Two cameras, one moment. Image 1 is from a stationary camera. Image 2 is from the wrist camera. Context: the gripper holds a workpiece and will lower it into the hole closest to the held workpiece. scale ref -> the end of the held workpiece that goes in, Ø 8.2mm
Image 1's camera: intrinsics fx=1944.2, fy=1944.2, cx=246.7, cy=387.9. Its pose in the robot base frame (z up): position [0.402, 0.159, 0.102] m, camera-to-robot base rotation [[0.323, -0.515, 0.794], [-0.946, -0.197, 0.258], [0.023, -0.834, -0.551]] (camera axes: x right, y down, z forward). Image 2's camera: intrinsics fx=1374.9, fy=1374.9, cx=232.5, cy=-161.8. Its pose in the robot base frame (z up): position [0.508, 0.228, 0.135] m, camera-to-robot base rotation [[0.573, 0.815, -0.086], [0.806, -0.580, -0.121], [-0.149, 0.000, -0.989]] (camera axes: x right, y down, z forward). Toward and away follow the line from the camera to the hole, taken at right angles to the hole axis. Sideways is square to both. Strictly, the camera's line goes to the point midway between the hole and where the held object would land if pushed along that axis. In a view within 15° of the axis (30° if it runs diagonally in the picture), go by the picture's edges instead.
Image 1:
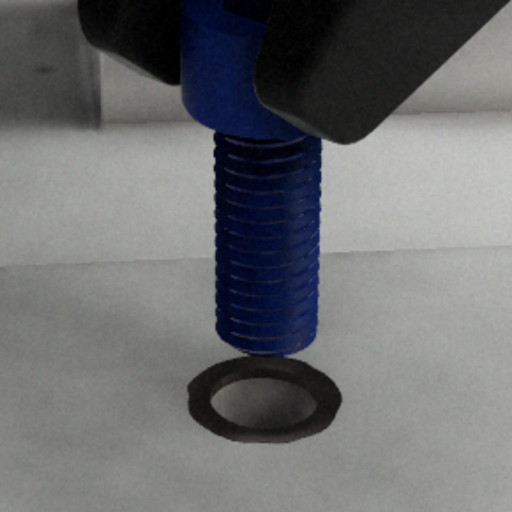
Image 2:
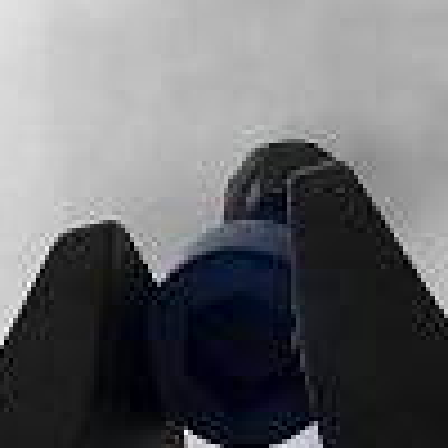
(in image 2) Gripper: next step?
It's lined up and straight, so guide it straight in.
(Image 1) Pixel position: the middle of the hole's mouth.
[264, 397]
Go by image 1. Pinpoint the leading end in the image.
[266, 331]
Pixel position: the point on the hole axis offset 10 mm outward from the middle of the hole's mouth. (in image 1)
[267, 292]
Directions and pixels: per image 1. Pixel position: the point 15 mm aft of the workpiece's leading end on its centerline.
[267, 164]
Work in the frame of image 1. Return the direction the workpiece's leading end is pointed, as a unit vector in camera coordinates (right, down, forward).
[0.00, 0.82, 0.57]
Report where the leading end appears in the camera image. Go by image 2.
[290, 236]
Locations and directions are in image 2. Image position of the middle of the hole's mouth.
[294, 214]
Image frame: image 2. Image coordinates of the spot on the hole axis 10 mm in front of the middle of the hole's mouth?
[282, 248]
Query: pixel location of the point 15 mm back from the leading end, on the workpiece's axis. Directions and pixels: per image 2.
[266, 289]
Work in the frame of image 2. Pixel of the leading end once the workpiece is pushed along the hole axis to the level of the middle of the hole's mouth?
[297, 216]
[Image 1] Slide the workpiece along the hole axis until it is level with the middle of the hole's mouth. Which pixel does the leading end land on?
[264, 395]
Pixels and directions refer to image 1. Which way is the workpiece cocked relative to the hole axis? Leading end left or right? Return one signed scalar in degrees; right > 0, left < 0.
1
